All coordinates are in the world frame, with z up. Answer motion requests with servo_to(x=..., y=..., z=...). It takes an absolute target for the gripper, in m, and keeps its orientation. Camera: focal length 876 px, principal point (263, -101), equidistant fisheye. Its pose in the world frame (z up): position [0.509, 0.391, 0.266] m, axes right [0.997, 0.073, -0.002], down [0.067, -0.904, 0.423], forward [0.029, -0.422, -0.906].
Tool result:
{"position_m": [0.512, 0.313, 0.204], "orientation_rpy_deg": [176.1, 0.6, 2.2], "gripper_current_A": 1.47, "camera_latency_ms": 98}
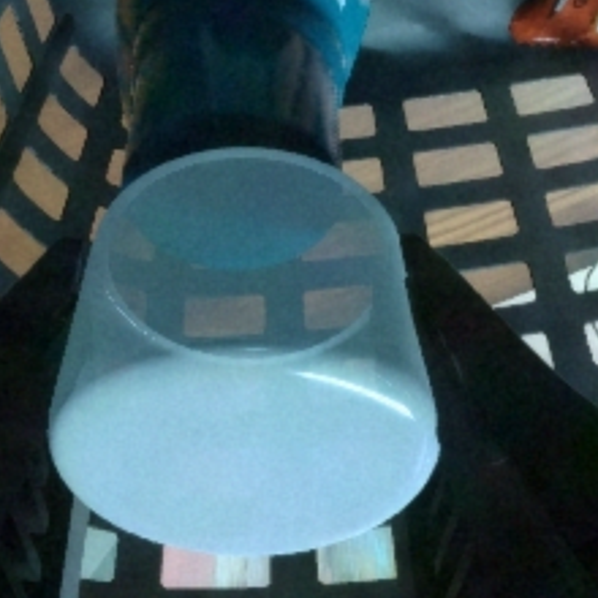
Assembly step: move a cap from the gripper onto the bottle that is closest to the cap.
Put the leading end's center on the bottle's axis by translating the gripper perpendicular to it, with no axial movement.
servo_to(x=0.510, y=0.313, z=0.204)
